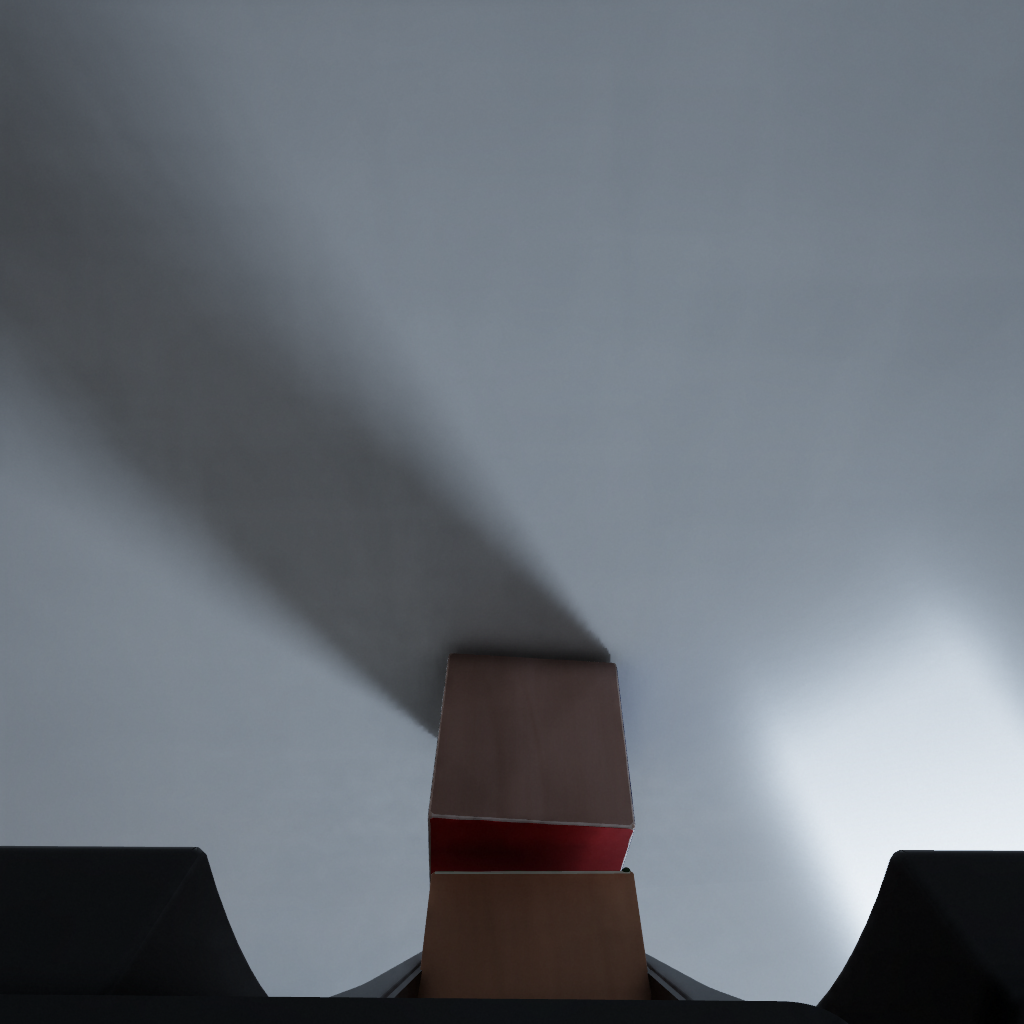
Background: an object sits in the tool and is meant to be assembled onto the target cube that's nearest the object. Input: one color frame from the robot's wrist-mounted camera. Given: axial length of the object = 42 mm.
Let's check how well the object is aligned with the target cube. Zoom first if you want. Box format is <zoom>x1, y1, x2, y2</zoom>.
<zoom>240, 594, 670, 1024</zoom>
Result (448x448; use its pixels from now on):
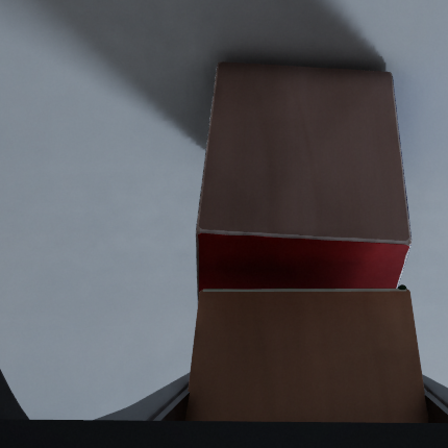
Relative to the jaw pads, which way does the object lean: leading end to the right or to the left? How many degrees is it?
0°
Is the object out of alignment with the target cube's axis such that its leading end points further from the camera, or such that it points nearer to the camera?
Further
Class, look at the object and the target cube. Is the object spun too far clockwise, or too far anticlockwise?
anticlockwise
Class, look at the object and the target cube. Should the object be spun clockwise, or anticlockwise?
clockwise
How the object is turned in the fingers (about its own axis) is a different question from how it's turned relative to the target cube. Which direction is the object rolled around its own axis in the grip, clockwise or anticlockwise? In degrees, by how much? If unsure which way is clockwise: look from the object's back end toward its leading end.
1° anticlockwise
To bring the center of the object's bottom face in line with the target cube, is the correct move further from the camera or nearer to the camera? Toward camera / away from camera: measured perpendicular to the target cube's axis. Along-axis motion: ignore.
Nearer
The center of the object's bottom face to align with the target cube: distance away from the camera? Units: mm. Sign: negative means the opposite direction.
-5.8
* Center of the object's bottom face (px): (305, 343)
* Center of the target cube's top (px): (296, 290)
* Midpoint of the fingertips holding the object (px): (299, 392)
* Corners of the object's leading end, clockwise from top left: (199, 282), (410, 281), (398, 397), (214, 397)
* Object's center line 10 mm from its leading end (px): (306, 398)
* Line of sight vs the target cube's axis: 64°
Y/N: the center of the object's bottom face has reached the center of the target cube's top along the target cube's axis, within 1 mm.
No
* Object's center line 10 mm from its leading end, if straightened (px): (305, 401)
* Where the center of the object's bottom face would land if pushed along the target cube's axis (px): (305, 304)
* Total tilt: 8°
